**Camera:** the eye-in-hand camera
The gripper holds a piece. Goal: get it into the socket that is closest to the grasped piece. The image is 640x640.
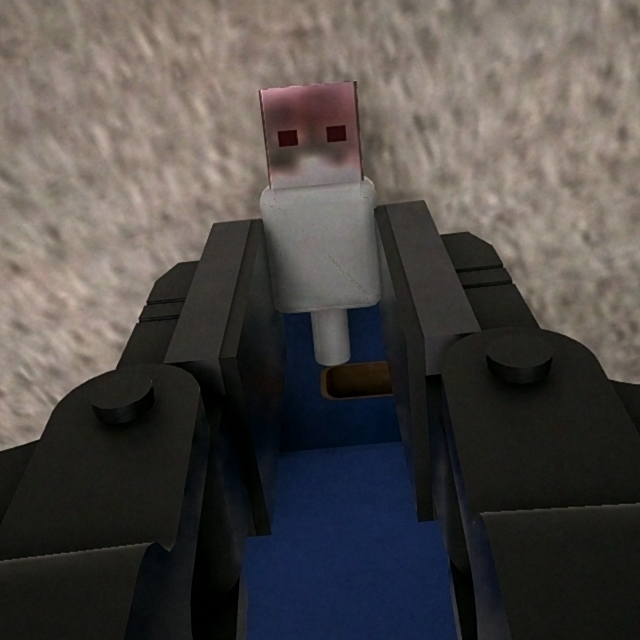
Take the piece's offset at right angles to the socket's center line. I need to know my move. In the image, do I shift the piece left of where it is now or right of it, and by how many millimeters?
Right of it, 6 mm
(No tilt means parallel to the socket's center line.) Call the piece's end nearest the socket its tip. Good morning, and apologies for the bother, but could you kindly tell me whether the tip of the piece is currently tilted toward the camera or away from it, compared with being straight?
Toward
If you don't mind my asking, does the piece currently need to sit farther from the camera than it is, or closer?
farther
